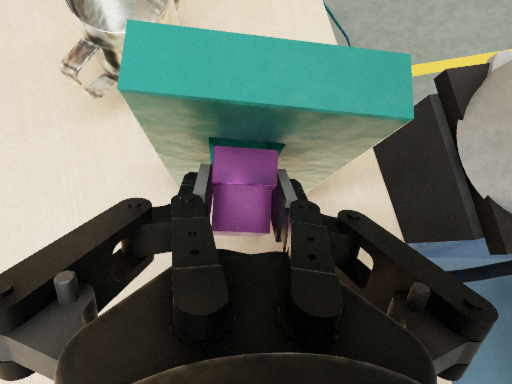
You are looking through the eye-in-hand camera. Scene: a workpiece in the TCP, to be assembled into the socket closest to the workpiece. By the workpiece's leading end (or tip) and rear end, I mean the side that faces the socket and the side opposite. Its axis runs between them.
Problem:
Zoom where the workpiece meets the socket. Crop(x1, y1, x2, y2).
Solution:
crop(160, 100, 320, 260)
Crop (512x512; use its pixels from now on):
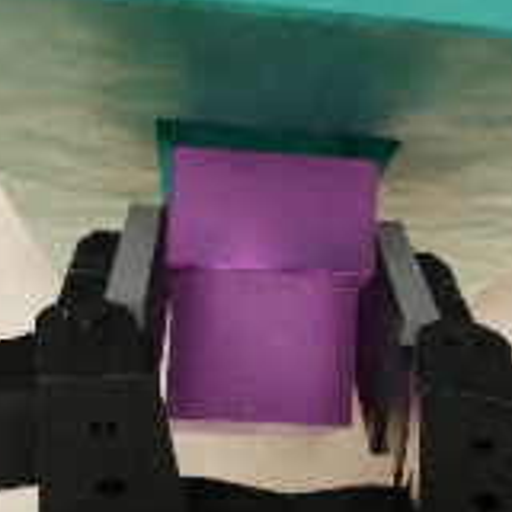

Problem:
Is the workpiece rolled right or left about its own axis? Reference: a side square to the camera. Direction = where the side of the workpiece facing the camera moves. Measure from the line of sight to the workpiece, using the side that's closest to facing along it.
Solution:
Right

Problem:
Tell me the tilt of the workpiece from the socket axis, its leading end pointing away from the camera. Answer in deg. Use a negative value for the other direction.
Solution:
-1.3

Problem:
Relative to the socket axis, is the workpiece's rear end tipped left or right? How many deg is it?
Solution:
0.7 degrees right

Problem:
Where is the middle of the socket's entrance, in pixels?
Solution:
(263, 196)

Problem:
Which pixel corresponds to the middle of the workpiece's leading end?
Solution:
(261, 206)

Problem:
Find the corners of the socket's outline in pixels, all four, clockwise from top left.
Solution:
(155, 117), (403, 139), (335, 249), (164, 236)

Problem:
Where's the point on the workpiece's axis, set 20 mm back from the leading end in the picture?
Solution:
(255, 318)

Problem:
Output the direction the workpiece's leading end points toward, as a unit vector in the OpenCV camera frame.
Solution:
[0.04, -0.98, 0.17]

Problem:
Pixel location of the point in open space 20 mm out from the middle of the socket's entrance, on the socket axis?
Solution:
(256, 309)

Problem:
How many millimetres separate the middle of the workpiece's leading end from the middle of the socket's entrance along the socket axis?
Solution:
1.0 mm

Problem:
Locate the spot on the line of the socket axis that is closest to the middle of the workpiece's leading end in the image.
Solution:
(262, 202)

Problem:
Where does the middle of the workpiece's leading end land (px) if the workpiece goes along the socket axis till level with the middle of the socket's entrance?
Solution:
(261, 200)
